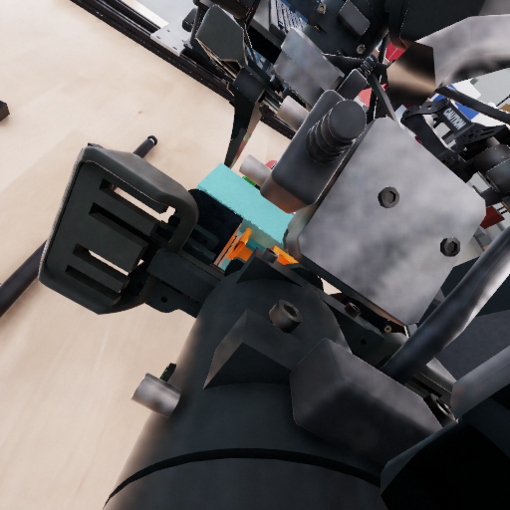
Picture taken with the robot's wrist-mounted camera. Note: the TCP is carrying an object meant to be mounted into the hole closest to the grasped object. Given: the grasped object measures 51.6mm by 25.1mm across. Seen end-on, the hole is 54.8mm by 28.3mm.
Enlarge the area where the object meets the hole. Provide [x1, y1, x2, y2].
[140, 150, 340, 350]
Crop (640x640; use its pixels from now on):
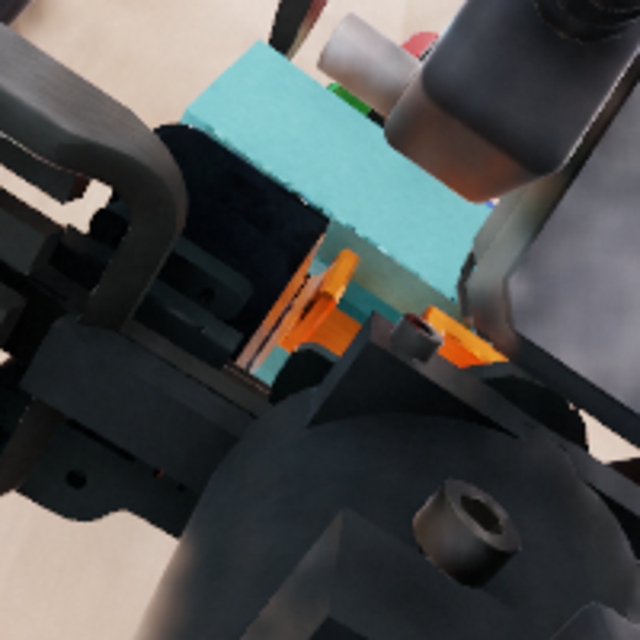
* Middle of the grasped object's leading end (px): [406, 329]
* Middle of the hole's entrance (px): [359, 329]
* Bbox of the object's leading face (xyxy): [304, 246, 509, 389]
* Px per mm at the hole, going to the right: 3.7
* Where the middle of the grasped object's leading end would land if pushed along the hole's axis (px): [409, 321]
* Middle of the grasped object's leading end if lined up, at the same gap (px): [355, 336]
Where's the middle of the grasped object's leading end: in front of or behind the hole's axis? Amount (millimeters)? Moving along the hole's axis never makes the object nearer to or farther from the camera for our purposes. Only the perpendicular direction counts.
11.1 mm in front
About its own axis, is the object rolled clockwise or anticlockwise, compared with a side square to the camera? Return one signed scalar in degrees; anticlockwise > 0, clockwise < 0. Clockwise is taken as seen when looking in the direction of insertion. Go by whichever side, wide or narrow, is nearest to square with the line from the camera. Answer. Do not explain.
-16
